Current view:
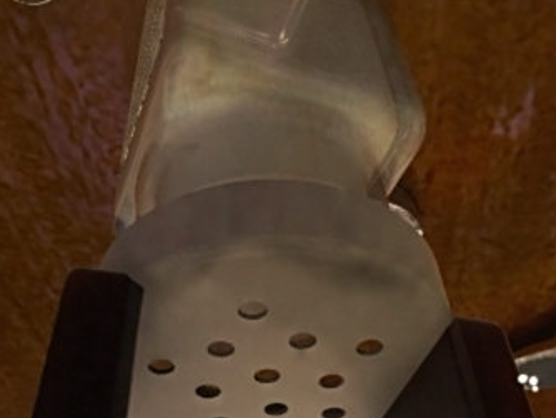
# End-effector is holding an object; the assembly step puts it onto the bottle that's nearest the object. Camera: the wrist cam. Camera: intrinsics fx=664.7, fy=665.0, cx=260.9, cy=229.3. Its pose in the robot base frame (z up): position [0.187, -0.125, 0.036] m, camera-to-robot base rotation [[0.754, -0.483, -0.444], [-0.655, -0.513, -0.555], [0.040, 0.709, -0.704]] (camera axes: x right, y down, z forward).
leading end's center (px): (267, 307)
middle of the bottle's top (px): (265, 276)
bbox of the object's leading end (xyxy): [93, 178, 439, 396]
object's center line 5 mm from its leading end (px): (269, 342)
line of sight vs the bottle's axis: 49°
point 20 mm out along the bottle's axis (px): (273, 405)
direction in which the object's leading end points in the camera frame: [-0.03, -0.71, 0.70]
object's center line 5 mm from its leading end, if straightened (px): (269, 342)
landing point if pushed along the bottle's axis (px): (263, 238)
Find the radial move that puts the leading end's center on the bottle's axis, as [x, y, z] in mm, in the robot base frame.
[-4.8, -6.1, 0.0]
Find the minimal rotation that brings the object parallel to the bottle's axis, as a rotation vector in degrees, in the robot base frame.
[0, 1, 0]
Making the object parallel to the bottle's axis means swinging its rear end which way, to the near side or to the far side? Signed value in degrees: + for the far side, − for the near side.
0
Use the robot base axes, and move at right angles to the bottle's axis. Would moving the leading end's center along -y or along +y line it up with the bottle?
-y
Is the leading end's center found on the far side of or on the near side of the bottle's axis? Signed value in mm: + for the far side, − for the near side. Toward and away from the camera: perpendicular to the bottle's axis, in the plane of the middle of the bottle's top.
-8
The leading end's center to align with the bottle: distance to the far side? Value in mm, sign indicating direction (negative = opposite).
8
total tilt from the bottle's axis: 1°
